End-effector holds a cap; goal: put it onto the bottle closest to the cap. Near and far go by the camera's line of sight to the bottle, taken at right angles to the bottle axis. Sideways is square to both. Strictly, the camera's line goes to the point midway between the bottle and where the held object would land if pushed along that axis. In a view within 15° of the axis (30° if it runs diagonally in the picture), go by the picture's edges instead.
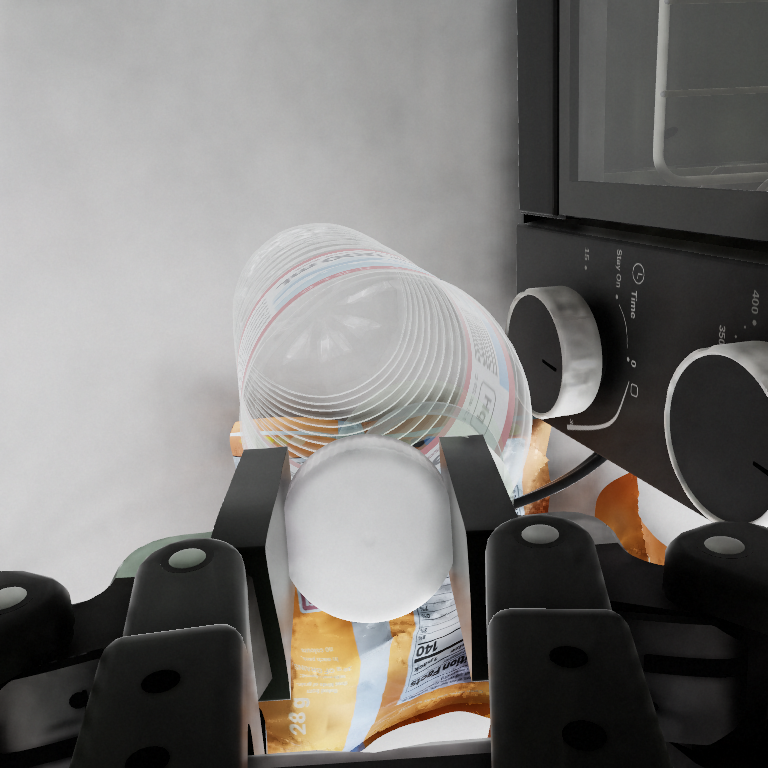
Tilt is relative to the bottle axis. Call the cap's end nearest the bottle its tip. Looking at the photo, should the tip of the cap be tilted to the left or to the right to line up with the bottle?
To the left.
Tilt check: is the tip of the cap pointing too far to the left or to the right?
right
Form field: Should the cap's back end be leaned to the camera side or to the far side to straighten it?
The back end should be leaned 12° to the far side.
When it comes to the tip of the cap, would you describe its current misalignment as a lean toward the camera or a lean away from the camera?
Away
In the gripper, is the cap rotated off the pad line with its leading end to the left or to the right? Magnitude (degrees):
0 degrees
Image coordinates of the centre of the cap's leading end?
(367, 518)
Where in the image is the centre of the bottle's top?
(428, 480)
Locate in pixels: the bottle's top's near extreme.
(394, 412)
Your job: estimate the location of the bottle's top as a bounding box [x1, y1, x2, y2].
[348, 404, 504, 553]
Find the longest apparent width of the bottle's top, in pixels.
161 px
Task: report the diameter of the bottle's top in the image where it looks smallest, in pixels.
143 px
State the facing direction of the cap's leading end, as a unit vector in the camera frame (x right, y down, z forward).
[-0.03, -0.12, 0.99]
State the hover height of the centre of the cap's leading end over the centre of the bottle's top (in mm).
12 mm
